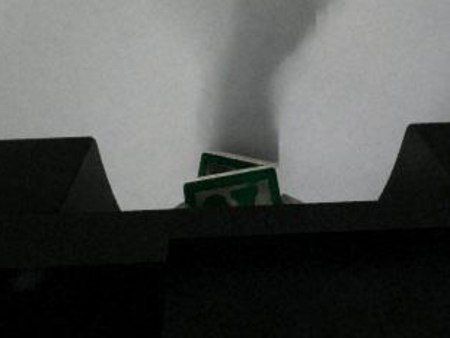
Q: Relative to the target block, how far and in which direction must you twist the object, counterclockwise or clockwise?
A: Twist it 20.4° clockwise.
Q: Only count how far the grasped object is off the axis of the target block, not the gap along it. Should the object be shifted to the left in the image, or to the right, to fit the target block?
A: It should be shifted to the left.
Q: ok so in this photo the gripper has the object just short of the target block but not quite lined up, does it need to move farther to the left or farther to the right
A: farther to the left
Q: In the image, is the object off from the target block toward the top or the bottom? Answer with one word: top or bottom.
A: bottom
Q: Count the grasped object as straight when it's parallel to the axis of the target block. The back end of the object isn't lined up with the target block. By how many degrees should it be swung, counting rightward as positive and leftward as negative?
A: -10.9°
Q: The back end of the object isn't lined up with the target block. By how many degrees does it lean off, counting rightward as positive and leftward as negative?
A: +10.9°
